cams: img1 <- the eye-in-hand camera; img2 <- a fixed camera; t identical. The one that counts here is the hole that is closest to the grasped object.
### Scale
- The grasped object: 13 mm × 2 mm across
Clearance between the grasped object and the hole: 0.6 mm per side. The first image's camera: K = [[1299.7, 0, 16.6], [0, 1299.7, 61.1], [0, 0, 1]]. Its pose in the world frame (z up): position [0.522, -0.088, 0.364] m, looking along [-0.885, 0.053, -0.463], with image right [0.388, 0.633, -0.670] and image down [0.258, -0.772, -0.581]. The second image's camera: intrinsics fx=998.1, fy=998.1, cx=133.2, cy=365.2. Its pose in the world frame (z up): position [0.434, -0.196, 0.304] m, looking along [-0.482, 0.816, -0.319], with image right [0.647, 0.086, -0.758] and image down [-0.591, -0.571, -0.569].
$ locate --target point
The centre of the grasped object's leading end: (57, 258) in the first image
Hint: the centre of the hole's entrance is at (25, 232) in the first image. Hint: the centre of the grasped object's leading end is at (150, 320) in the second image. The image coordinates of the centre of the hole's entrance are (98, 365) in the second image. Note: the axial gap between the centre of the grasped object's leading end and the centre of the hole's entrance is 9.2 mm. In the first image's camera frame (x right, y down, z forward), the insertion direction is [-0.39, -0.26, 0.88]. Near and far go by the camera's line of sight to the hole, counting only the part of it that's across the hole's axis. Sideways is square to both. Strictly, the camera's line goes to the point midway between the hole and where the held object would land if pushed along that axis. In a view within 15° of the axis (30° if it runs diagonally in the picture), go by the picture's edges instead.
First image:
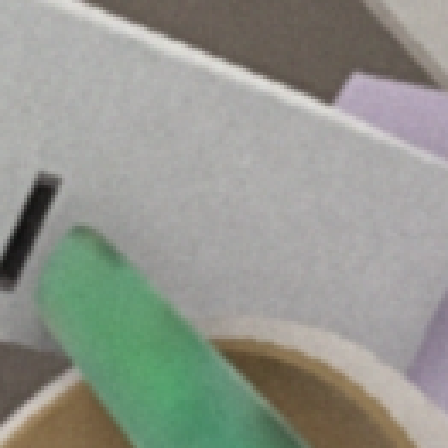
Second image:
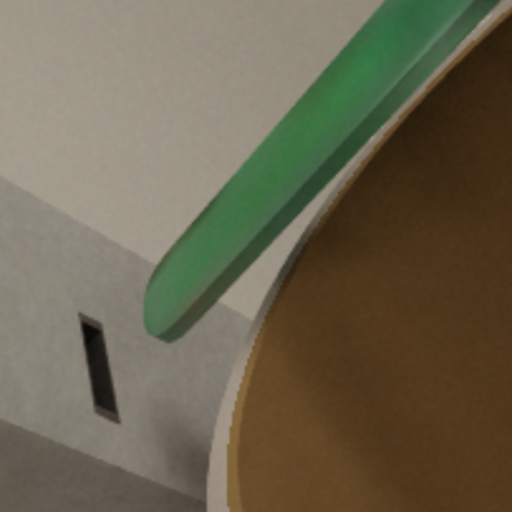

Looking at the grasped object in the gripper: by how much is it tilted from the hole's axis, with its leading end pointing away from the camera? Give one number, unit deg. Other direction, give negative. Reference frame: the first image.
5

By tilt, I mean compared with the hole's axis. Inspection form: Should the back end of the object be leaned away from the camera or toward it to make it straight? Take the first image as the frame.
The back end should be leaned 5° away from the camera.

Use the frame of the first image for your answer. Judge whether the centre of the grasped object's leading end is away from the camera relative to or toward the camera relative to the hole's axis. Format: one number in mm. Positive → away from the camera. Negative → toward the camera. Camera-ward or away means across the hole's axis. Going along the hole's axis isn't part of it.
0.3

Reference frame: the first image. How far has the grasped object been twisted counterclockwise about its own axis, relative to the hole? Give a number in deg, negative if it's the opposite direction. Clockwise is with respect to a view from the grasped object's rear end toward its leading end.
-7
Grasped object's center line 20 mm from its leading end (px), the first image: (112, 323)
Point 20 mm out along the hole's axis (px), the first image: (89, 293)
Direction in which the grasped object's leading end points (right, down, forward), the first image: [-0.29, -0.24, 0.93]
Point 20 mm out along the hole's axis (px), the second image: (210, 261)
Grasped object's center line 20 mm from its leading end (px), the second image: (257, 201)
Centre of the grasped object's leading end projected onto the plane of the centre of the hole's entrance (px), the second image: (101, 366)
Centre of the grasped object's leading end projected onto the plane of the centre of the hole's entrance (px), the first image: (29, 231)

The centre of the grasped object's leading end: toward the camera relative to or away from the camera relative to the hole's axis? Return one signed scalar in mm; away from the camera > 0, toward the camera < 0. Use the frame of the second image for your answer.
0.5
